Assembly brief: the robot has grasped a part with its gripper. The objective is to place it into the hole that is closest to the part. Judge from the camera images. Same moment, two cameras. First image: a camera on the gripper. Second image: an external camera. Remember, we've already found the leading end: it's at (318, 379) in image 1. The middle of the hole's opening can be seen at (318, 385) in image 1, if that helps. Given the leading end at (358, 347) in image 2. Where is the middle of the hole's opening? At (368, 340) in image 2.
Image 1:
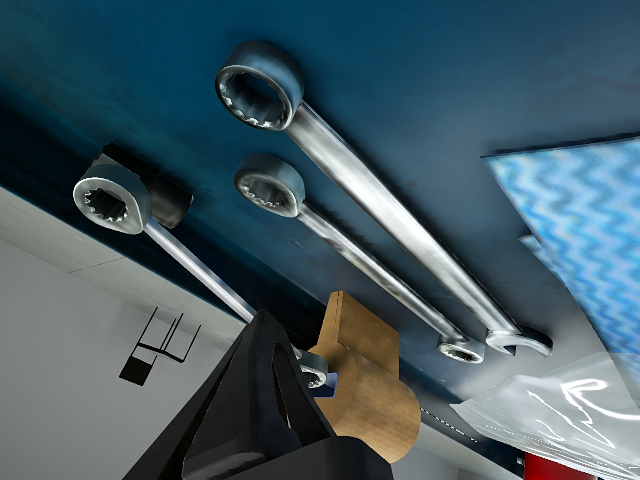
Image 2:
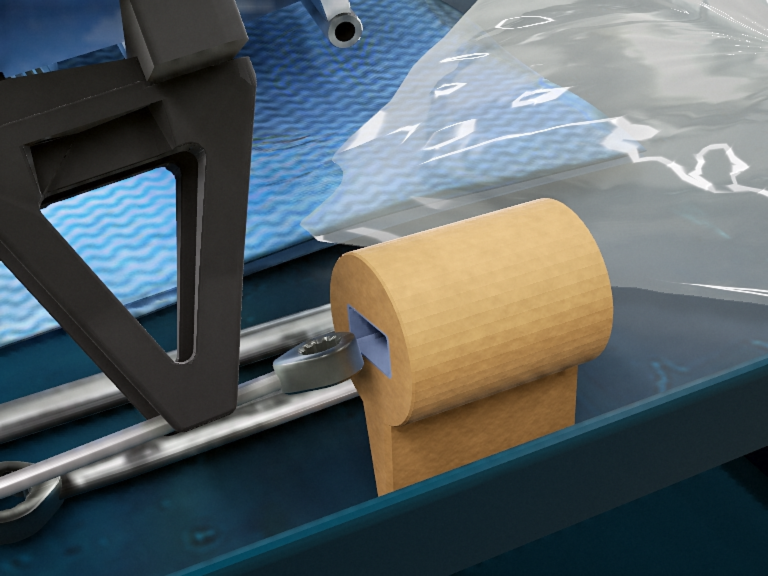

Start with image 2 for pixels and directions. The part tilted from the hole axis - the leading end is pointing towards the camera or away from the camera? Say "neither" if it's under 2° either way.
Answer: Towards

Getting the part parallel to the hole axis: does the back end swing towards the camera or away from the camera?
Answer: Towards

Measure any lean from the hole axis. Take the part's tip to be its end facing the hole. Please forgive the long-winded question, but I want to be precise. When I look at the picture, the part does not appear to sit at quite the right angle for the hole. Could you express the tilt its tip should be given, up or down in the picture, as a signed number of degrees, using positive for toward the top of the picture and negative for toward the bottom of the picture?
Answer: -4°

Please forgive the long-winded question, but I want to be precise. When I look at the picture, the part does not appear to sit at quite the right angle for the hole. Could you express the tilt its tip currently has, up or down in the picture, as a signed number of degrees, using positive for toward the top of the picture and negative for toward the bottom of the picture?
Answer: +4°

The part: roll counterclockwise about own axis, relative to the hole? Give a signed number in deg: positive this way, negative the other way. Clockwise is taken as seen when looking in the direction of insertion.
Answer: 14

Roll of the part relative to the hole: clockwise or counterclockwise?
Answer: Counterclockwise

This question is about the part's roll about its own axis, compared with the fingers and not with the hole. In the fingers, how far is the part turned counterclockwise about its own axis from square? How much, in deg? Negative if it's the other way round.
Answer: -10

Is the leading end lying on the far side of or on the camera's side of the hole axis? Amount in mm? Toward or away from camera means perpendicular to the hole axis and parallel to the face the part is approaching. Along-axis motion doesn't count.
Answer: 2 mm to the far side

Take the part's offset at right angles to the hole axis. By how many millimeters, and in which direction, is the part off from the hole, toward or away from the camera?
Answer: 2 mm away from the camera
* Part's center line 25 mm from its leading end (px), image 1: (286, 351)
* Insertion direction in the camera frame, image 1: [0.64, 0.53, 0.56]
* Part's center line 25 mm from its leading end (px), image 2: (260, 386)
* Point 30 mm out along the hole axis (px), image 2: (251, 377)
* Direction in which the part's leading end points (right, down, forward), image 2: [0.90, -0.35, 0.25]
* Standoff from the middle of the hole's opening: 2 mm
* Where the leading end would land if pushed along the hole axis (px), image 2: (366, 345)
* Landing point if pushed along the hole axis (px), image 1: (321, 381)

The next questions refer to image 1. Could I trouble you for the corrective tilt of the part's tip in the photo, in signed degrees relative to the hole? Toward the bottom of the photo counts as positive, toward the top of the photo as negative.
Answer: -9°

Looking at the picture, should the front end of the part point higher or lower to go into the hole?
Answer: higher
